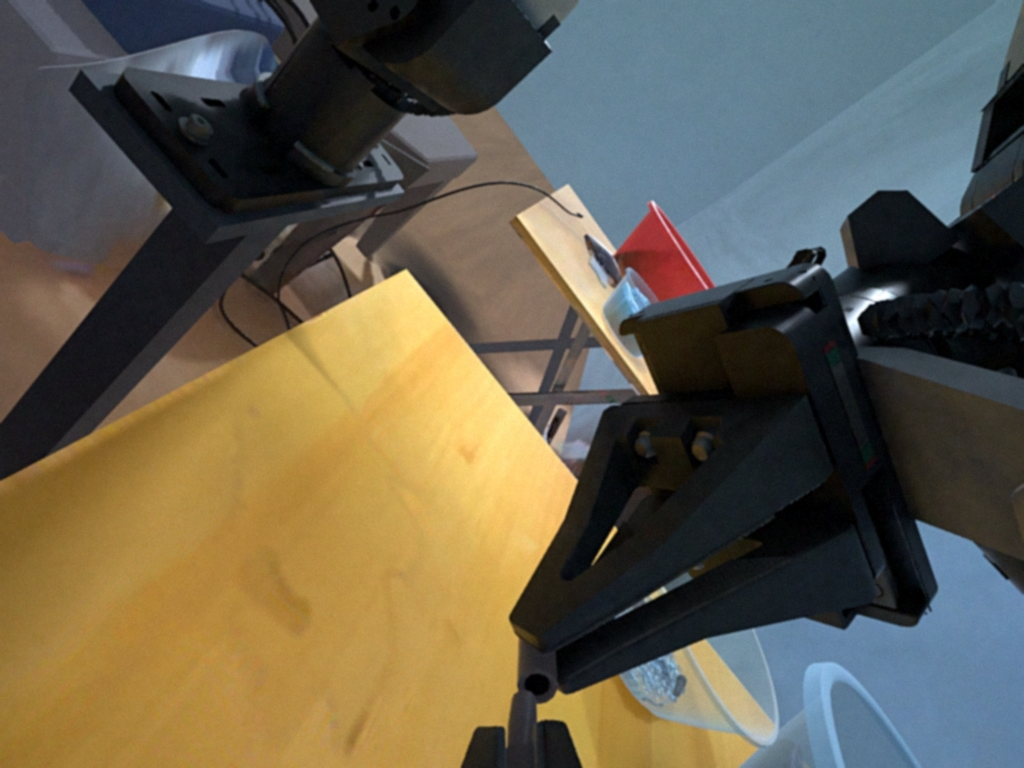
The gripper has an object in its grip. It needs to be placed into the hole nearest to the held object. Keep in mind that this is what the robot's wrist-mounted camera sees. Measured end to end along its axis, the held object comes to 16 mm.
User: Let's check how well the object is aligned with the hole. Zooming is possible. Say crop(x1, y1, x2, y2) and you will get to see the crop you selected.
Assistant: crop(370, 498, 640, 768)
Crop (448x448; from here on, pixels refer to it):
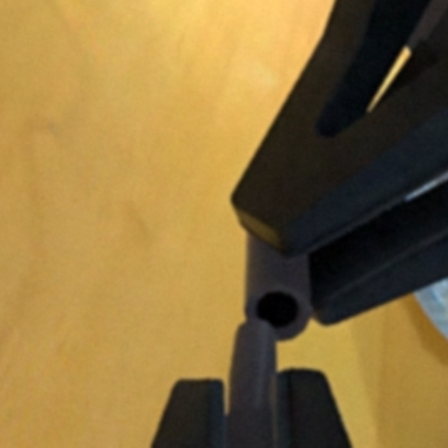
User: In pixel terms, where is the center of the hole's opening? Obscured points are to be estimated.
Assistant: (277, 313)
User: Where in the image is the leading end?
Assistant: (255, 336)
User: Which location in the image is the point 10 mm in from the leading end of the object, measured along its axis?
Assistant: (251, 413)
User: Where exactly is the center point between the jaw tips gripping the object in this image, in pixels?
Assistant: (248, 414)
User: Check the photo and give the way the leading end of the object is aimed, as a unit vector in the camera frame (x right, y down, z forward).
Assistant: [0.06, -0.20, 0.98]
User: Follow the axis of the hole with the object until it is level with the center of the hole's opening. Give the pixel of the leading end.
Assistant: (259, 249)
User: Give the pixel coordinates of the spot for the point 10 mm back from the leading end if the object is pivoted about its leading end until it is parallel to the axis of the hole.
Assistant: (252, 413)
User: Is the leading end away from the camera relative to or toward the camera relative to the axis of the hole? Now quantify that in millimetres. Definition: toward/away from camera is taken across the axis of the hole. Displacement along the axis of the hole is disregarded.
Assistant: toward, 8.9 mm
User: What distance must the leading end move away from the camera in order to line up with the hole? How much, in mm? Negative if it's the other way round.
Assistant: 8.9
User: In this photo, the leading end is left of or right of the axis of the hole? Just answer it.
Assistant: left
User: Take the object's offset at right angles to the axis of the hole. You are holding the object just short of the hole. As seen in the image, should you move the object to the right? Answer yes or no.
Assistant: Yes
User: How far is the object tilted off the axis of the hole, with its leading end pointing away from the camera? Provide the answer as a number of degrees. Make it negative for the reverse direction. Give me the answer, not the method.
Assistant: -0.5
